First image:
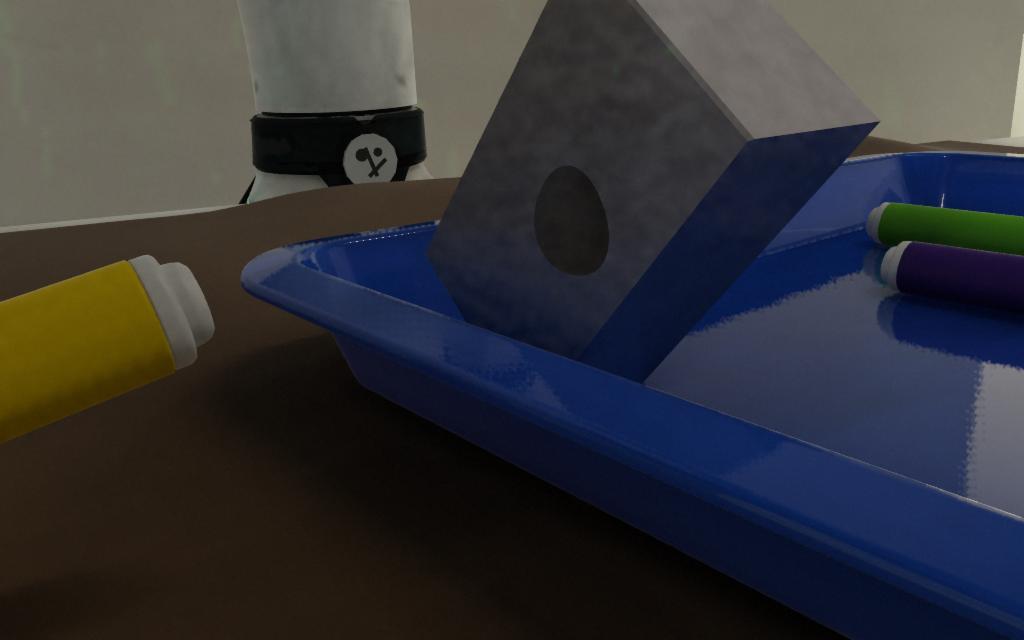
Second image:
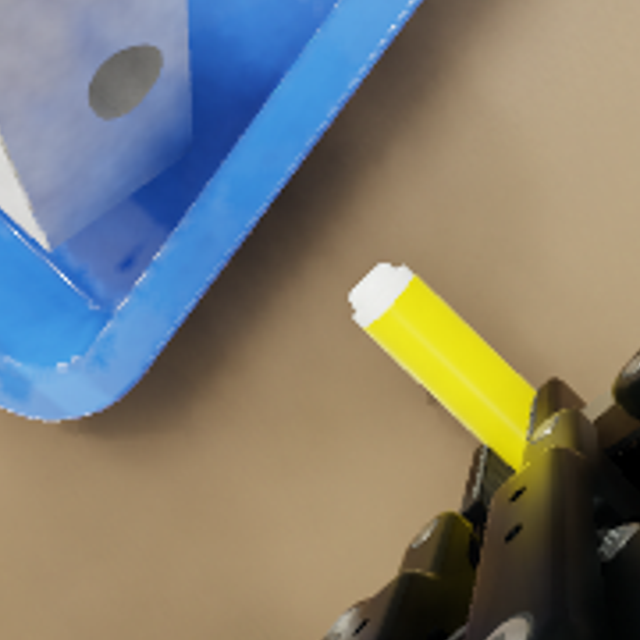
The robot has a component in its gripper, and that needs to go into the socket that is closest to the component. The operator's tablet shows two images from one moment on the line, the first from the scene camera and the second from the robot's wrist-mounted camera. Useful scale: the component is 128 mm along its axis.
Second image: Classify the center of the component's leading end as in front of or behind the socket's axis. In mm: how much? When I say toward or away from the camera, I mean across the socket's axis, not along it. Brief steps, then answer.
The second image: leading end at (364, 279), socket at (125, 82)
The first image: leading end at (200, 299), socket at (569, 223)
Let g be the gap along the axis, d the offset away from the second image's camera, and s the offset downward in the second image
s ≈ -1.6 mm
In the second image it looks 56.7 mm out along the axis: 0.85 g + 0.53 d = 56.7
In the first image it looks 0.6 mm across the axis (down is positive): 0.87 d - 0.49 s = 0.6
Solving: g = 66.8 mm, d = -0.2 mm
So: 0.2 mm in front
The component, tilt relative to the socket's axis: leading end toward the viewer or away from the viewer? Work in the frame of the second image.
toward
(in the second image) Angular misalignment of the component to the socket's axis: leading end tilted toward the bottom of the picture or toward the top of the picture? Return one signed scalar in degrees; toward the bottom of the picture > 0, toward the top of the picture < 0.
-3
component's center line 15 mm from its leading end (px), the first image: (83, 343)
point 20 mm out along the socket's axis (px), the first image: (480, 240)
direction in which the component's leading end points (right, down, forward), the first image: [0.81, -0.37, 0.44]
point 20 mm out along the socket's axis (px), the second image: (192, 140)
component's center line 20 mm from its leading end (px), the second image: (434, 346)
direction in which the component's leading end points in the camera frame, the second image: [-0.72, -0.69, -0.11]
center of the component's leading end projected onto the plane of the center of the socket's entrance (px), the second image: (130, 75)
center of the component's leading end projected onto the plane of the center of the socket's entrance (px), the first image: (576, 225)
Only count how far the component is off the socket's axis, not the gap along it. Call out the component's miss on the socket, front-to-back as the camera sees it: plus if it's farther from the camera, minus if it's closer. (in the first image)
-1.6 mm
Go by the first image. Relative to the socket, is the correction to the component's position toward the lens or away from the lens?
Away from the lens
